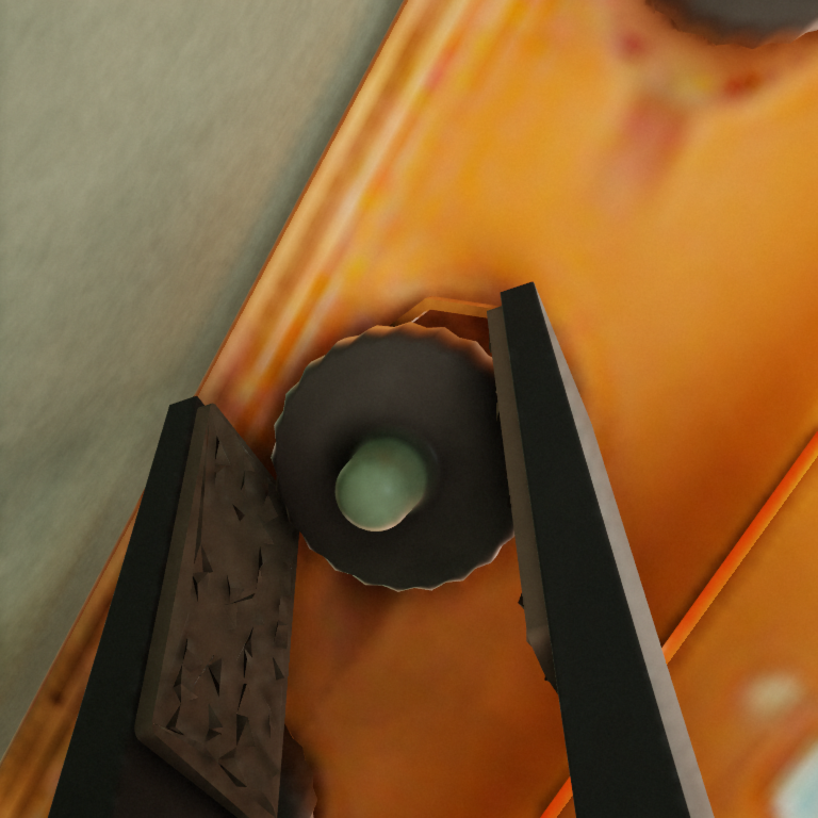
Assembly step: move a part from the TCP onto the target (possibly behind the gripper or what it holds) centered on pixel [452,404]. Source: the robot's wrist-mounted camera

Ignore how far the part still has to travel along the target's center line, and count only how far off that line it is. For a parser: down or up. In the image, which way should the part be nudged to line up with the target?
up

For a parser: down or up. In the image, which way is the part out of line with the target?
down

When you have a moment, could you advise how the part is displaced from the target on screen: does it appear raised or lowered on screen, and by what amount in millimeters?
Lowered, 6.0 mm

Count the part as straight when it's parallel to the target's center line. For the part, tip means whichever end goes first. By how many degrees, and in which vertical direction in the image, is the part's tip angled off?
2° up

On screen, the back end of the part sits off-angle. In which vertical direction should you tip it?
Up

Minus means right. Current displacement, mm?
5.2 mm

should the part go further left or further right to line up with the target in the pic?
further right

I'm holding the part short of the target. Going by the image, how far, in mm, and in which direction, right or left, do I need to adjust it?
5.2 mm, right

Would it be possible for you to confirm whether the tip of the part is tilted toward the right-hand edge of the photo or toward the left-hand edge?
It is tilted toward the right-hand edge.

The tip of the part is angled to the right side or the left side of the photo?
It is angled to the right side.
